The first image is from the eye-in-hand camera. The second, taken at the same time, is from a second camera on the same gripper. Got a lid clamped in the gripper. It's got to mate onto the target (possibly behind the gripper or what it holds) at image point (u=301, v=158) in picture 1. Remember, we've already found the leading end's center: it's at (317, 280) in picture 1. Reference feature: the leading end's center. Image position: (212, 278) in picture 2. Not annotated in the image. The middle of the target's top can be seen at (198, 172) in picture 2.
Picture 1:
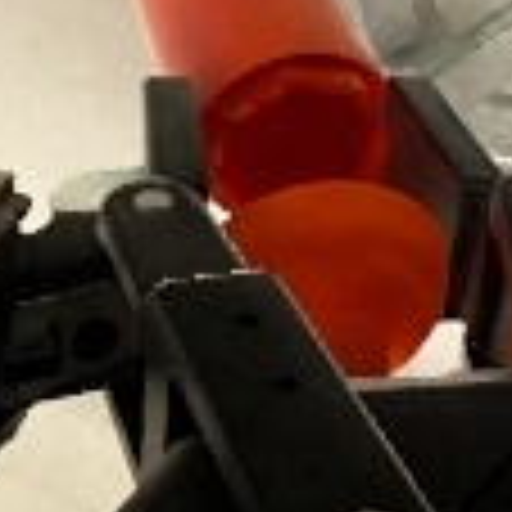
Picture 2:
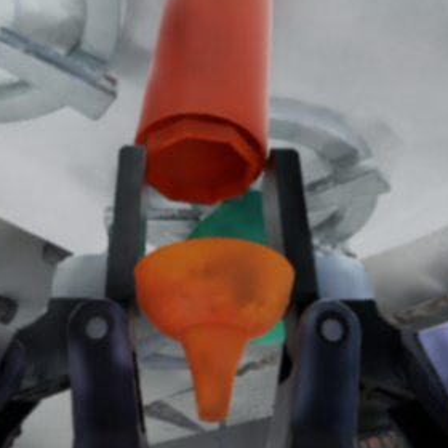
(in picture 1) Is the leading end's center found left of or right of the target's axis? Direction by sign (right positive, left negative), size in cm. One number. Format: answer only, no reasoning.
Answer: -0.30

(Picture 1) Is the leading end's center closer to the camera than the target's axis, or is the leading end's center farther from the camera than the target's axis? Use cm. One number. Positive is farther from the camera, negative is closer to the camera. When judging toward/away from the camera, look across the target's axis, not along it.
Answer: -0.26

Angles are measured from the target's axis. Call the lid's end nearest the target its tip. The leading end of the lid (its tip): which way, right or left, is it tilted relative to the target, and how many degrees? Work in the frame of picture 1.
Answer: Right, 3°

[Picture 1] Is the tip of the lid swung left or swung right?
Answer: It's swung right.

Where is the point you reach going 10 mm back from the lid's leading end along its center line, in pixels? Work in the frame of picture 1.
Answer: (329, 335)

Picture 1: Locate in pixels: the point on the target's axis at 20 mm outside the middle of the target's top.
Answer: (329, 244)

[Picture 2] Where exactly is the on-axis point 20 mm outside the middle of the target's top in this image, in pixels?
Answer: (196, 241)

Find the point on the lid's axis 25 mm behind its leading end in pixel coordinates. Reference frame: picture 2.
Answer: (218, 396)

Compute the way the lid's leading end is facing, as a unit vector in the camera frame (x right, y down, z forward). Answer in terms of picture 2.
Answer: [-0.01, -0.77, 0.63]

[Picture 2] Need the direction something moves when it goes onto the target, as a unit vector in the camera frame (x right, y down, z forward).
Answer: [0.04, -0.78, 0.63]

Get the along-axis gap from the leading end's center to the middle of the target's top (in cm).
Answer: 2.86 cm

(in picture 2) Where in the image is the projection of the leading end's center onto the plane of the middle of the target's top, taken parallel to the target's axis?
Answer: (213, 176)

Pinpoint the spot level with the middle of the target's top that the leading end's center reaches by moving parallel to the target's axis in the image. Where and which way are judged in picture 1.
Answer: (278, 152)

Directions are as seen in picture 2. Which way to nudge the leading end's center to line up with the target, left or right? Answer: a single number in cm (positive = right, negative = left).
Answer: -0.37

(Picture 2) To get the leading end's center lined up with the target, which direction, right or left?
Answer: Left
